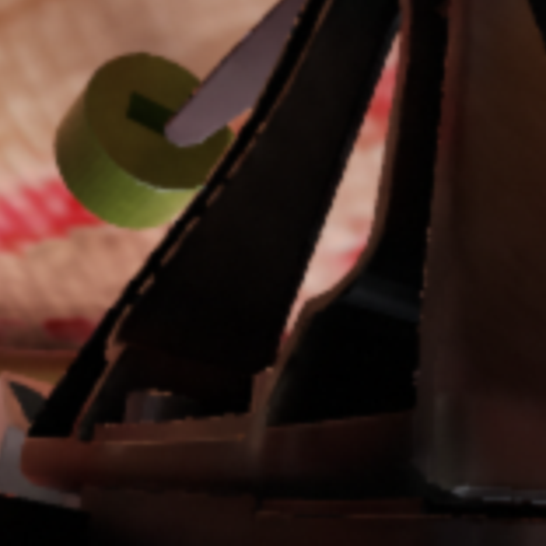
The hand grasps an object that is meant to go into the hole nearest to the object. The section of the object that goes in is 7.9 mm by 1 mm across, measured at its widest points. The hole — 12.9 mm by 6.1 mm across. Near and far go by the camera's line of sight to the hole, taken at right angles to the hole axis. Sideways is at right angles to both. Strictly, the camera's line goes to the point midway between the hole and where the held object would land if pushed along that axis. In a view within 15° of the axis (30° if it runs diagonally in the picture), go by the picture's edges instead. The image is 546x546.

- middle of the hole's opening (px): [160, 119]
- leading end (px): [172, 140]
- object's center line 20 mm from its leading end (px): [229, 96]
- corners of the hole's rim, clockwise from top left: [132, 90], [195, 122], [188, 148], [123, 116]
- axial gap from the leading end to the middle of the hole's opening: 2 mm
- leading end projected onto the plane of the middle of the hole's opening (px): [167, 146]
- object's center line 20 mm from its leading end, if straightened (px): [225, 83]
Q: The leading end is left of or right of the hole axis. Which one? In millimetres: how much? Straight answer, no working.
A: 4 mm right
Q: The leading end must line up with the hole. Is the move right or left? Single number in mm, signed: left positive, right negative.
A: 4
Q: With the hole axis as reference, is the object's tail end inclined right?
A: yes
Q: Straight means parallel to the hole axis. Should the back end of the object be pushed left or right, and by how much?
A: Left, 5°
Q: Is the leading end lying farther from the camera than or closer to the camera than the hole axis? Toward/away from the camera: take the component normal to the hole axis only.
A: closer
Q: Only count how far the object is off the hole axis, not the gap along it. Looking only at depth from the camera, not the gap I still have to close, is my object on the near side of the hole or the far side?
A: It's on the near side.
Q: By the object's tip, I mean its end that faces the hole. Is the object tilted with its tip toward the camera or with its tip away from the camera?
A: It's tilted 4° with its tip away from the camera.
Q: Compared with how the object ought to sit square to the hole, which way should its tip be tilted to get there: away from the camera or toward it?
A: Toward it
